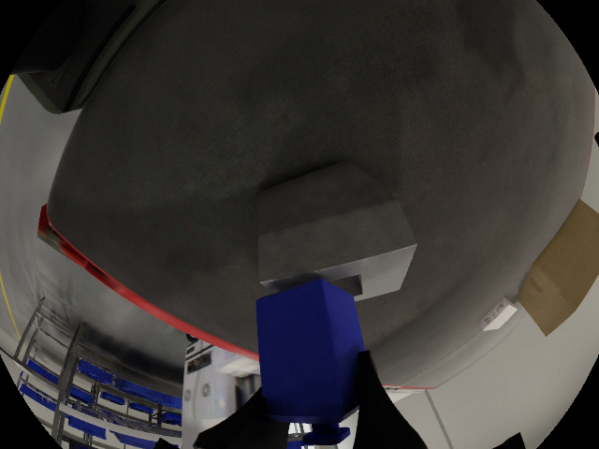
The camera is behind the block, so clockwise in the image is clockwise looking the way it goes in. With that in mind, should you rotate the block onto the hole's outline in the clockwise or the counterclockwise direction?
Rotate it in the clockwise direction.
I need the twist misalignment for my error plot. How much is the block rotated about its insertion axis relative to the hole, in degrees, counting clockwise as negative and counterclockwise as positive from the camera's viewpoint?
18°
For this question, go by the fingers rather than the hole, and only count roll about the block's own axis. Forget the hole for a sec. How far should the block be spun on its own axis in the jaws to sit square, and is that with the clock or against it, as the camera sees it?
9 degrees with the clock
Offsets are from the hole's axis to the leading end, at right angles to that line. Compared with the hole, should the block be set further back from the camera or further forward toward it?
Further back
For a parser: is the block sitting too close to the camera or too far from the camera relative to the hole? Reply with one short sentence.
It is too close to the camera.
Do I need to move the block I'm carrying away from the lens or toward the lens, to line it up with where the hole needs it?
I need to move it away from the lens.
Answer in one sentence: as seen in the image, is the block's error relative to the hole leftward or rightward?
Its error is leftward.
